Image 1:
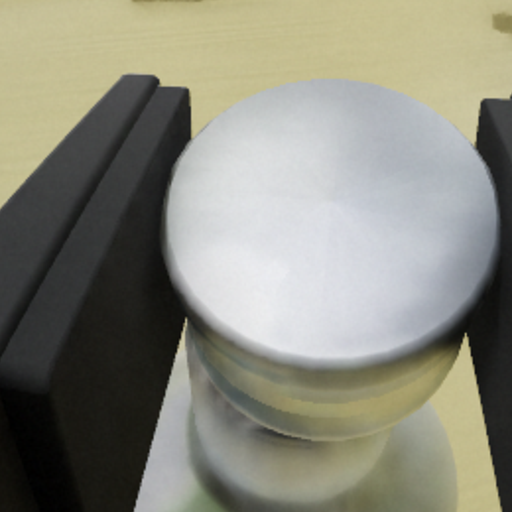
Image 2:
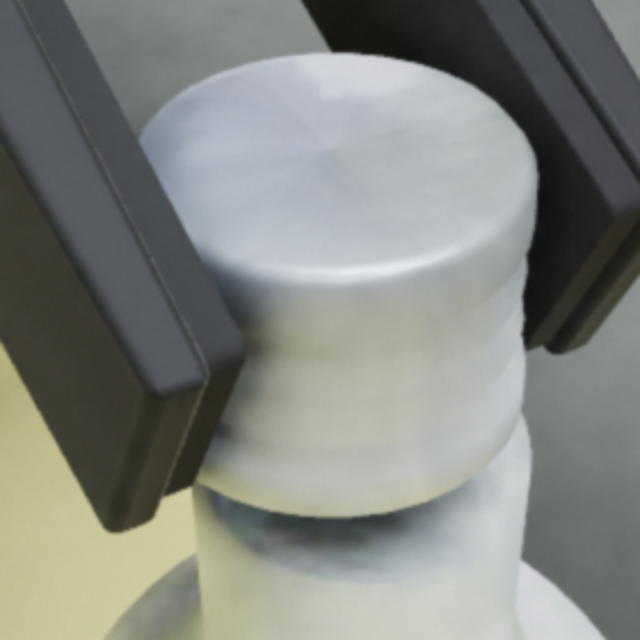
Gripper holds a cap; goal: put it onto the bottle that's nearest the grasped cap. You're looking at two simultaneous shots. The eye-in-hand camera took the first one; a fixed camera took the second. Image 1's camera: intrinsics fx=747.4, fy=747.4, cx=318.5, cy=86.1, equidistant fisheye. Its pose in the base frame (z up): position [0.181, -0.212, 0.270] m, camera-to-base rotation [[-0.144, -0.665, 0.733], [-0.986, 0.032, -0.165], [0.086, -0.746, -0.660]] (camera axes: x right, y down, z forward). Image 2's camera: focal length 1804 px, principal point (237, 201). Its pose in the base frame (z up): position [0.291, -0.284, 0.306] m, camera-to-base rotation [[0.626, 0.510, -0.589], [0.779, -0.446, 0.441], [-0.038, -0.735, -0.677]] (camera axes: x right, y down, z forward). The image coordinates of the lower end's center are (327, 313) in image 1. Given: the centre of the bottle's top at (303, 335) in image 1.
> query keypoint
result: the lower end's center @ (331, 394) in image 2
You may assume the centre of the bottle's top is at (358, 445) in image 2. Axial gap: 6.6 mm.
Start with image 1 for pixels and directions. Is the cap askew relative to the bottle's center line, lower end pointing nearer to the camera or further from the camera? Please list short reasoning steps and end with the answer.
Lower end at (327, 313)
20 mm back along its center line: (331, 216)
If it were straight, that would be at (348, 193)
The difference has a component of 24.0 px nearer to the camera
At about 8.98 px/mm, that's 24.0 / 8.98 = 2.7 mm
Its top leans asin(2.7 / 20) = 8° that way, so its lower end points further from the camera
=> Further
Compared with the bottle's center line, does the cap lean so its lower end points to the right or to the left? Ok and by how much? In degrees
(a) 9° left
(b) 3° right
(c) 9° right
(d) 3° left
b
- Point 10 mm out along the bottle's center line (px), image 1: (310, 289)
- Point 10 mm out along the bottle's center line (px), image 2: (359, 360)
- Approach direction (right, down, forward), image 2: [0.04, 0.74, 0.68]
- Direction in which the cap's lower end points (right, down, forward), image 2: [0.04, 0.83, 0.56]
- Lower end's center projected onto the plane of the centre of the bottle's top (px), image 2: (331, 449)
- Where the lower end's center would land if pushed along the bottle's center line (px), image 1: (321, 342)
